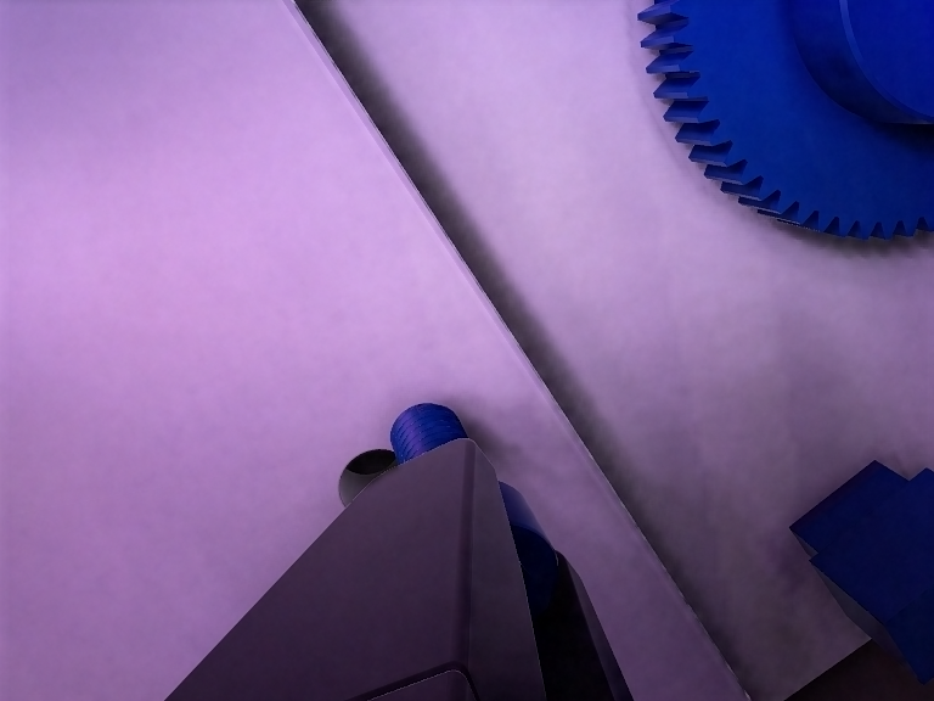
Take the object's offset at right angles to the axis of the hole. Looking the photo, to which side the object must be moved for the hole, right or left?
Left
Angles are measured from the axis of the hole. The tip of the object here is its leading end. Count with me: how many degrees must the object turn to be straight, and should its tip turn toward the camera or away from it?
7 degrees, away from the camera.
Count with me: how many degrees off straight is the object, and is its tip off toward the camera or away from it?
7 degrees, toward the camera.
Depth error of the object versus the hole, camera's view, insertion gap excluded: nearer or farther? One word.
nearer
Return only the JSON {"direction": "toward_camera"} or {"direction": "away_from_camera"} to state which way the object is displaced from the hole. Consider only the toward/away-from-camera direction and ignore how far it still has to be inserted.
{"direction": "toward_camera"}
